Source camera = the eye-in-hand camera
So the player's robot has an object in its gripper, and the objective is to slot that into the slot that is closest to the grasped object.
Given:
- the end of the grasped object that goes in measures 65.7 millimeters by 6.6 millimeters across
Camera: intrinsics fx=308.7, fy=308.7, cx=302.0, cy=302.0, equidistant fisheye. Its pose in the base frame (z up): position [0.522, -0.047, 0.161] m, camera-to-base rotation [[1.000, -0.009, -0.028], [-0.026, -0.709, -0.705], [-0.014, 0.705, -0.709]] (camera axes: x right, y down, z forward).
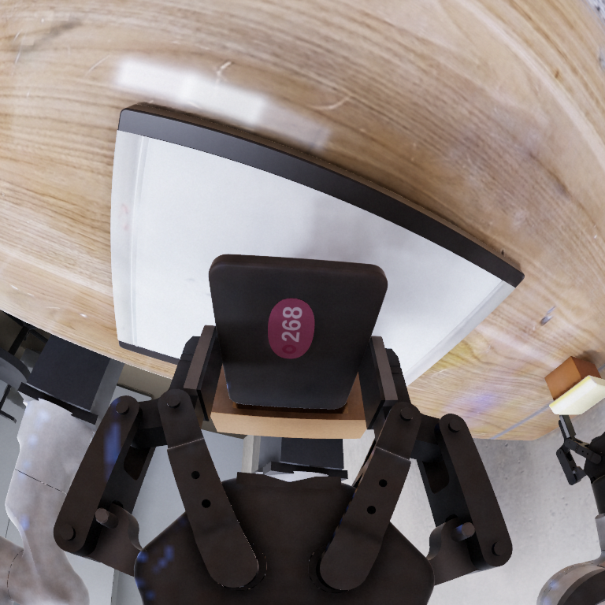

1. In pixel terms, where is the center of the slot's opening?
(290, 405)
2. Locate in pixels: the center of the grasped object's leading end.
(287, 403)
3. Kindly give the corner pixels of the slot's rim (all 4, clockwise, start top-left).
(234, 395), (347, 401), (348, 413), (232, 407)
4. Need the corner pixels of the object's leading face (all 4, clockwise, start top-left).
(236, 394), (338, 400), (339, 409), (235, 404)
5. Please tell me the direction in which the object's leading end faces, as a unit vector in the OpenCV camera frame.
[-0.08, 0.74, 0.67]
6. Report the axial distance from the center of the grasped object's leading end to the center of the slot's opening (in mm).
2
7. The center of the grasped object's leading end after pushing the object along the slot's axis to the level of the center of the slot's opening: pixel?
(287, 404)
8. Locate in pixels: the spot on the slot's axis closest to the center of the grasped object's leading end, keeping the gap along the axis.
(290, 404)
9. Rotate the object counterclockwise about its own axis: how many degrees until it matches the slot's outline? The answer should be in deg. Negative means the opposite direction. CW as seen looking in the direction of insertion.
0
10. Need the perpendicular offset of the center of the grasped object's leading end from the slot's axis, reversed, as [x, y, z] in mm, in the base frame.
[1.9, -0.2, 0.6]
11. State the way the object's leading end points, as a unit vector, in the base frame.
[-0.10, -0.99, 0.05]
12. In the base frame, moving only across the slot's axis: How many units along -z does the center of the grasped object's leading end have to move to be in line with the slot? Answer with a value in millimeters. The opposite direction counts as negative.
-1
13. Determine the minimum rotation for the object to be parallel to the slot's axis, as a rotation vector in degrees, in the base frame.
[3, 0, 0]
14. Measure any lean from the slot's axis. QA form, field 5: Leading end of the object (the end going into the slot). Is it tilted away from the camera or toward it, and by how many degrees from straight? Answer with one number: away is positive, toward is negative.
-3°
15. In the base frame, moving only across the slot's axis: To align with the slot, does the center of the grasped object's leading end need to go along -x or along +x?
+x
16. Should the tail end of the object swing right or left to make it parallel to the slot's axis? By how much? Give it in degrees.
0 degrees
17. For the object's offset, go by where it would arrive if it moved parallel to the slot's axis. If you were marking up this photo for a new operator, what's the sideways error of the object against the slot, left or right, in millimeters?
Left, 2 mm
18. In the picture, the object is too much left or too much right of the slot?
Too much left
